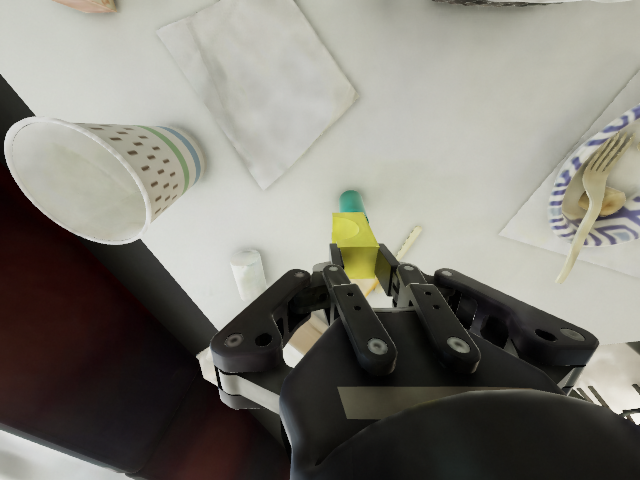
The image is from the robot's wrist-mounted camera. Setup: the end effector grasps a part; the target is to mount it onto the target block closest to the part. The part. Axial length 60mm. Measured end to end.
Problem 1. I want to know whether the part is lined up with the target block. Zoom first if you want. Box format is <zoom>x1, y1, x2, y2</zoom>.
<zoom>290, 200, 390, 300</zoom>
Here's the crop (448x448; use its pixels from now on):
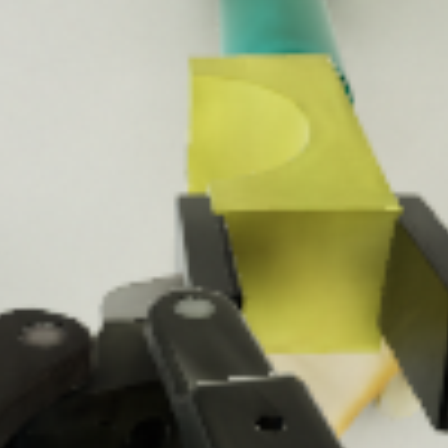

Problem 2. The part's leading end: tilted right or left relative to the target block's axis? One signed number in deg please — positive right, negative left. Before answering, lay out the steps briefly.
Leading end at (254, 117)
50 mm back along its center line: (290, 249)
If it were straight, that would be at (270, 255)
The difference has a component of 20.7 px right
At about 5.87 px/mm, that's 20.7 / 5.87 = 3.5 mm
Its back end leans asin(3.5 / 50) = 4° that way, so its leading end points left
Answer: -4

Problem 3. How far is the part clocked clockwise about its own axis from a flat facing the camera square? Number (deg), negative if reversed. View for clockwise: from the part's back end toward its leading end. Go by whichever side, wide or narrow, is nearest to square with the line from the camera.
+17

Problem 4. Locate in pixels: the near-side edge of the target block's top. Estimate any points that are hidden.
(279, 52)

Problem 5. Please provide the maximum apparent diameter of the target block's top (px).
133 px

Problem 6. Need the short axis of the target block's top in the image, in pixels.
114 px

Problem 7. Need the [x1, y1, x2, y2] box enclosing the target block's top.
[222, 51, 354, 167]

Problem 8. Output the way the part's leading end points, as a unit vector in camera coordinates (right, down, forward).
[-0.02, -0.51, 0.86]

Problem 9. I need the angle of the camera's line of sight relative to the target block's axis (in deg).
29°

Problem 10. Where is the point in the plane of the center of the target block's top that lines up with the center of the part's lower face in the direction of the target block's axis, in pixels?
(253, 112)

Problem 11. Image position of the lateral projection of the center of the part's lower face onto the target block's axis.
(288, 116)
